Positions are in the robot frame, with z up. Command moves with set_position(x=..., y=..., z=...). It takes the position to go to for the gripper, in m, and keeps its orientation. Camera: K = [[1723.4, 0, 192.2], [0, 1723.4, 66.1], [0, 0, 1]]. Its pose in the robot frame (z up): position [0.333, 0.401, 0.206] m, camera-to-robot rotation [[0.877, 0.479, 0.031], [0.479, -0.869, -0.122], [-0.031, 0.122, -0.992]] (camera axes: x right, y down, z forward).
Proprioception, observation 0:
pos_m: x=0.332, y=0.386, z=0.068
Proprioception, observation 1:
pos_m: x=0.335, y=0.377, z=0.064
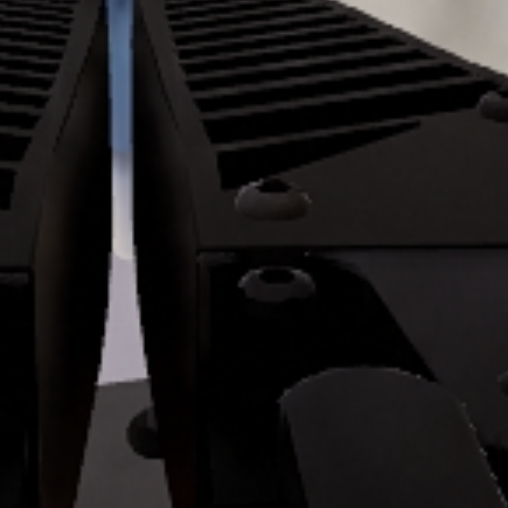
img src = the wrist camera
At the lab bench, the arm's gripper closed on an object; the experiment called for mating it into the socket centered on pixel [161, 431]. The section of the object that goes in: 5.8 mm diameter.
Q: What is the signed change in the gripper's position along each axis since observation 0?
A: x=0.003, y=-0.009, z=-0.004
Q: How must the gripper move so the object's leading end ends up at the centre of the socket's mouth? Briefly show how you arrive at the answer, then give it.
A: Now at x=0.335, y=0.377, z=0.064
Move by x=0.011, y=-0.015, z=-0.002
x: 0.335 + 0.011 = 0.346
y: 0.377 - 0.015 = 0.362
z: 0.064 - 0.002 = 0.062
Answer: set_position(x=0.346, y=0.362, z=0.062)
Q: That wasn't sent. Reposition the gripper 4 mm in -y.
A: set_position(x=0.335, y=0.373, z=0.064)
